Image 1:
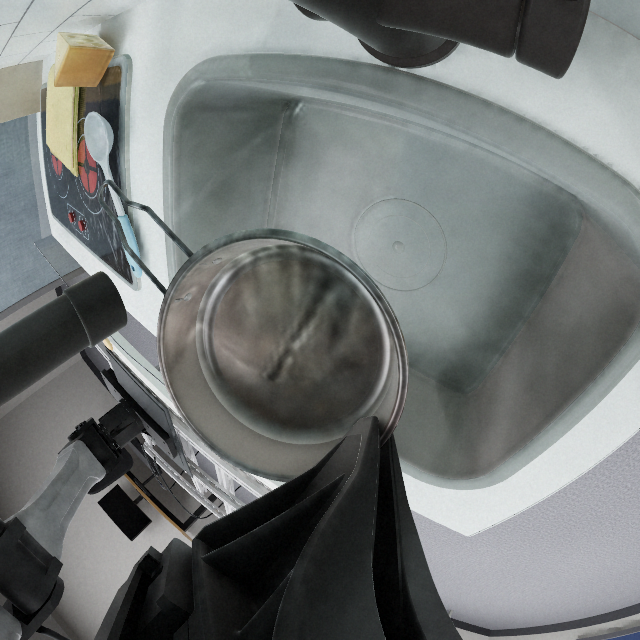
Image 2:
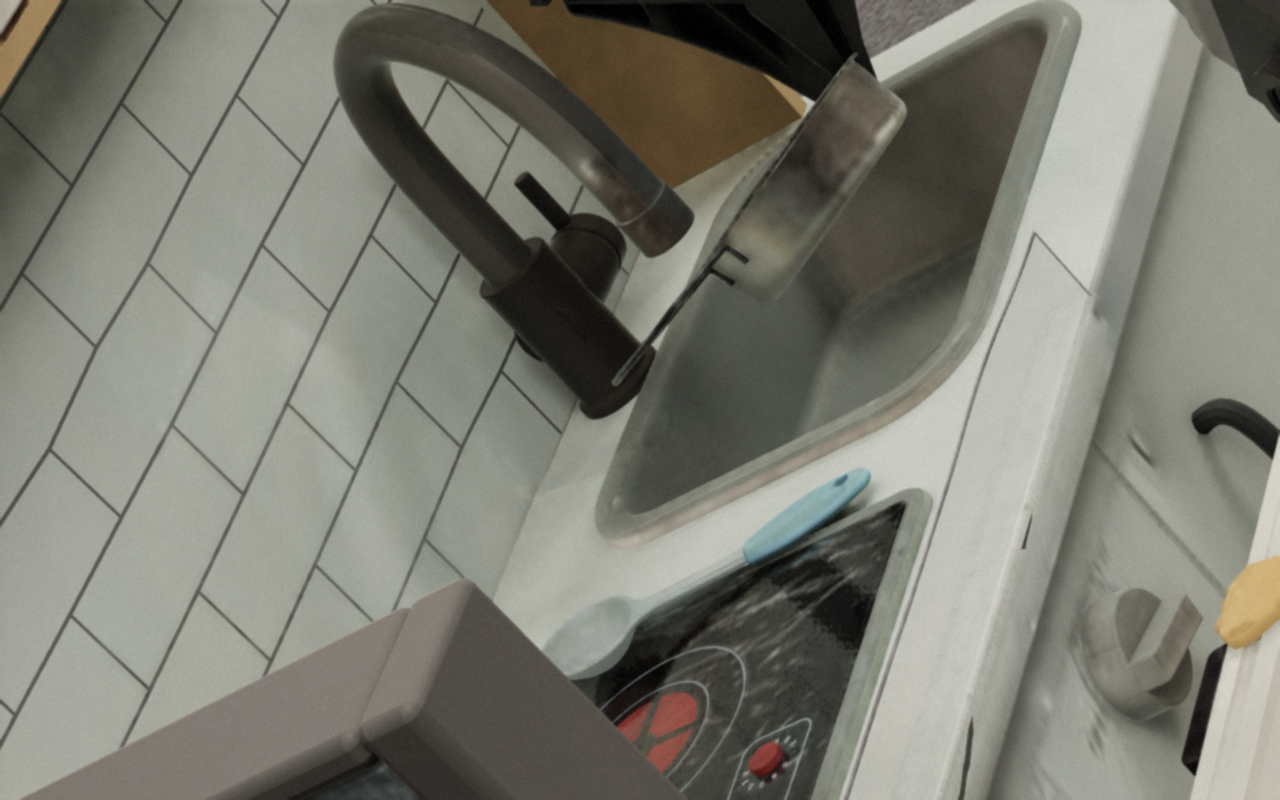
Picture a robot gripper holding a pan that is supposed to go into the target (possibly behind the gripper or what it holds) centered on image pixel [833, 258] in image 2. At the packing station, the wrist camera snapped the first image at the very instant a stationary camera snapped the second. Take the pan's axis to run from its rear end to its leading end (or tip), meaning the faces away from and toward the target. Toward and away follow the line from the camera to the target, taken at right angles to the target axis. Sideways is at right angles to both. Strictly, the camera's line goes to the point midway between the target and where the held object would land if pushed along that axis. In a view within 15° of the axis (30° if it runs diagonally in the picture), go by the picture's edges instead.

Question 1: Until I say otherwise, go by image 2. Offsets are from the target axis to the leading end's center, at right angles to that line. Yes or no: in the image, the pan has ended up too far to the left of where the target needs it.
No
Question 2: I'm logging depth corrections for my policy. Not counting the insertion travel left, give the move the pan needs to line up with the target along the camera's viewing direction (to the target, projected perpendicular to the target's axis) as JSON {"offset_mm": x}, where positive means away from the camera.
{"offset_mm": 16.9}
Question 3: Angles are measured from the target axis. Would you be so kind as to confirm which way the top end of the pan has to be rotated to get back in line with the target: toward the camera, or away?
Toward
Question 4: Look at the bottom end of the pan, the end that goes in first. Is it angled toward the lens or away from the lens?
toward
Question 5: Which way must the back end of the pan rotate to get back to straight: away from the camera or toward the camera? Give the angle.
Toward the camera, 22°
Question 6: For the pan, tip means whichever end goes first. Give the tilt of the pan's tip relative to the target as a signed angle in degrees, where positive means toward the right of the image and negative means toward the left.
+13°
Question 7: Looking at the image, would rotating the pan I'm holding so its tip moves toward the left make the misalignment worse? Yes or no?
No
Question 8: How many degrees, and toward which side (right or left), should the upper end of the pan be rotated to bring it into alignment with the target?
13° to the right
